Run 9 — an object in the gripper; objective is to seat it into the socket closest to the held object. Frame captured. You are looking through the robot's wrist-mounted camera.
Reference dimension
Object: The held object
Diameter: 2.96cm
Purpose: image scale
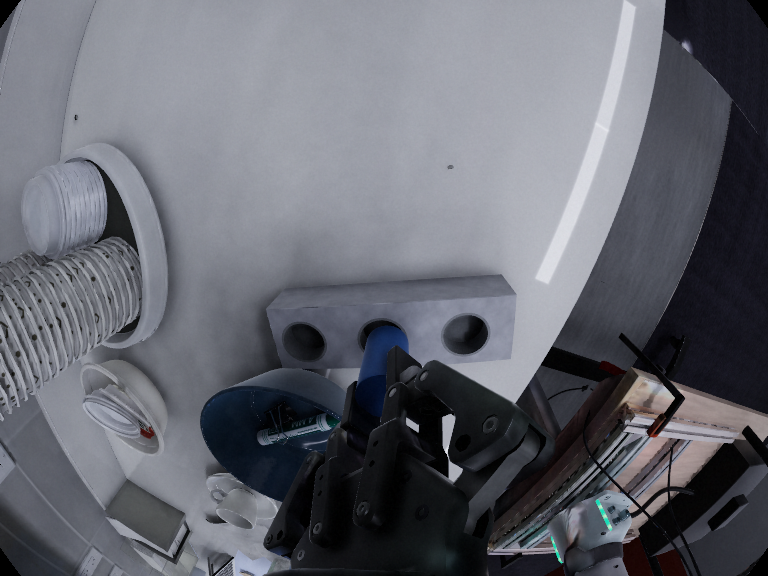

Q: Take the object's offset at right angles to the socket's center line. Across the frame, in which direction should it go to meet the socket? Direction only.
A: left

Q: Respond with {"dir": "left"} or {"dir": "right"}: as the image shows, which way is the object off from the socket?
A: {"dir": "right"}

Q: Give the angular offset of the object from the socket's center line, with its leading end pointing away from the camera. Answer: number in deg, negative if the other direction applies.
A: 3
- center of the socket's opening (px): (382, 340)
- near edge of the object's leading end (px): (390, 325)
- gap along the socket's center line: 1 mm
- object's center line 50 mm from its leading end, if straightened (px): (381, 389)
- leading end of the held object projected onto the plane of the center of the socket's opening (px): (387, 343)
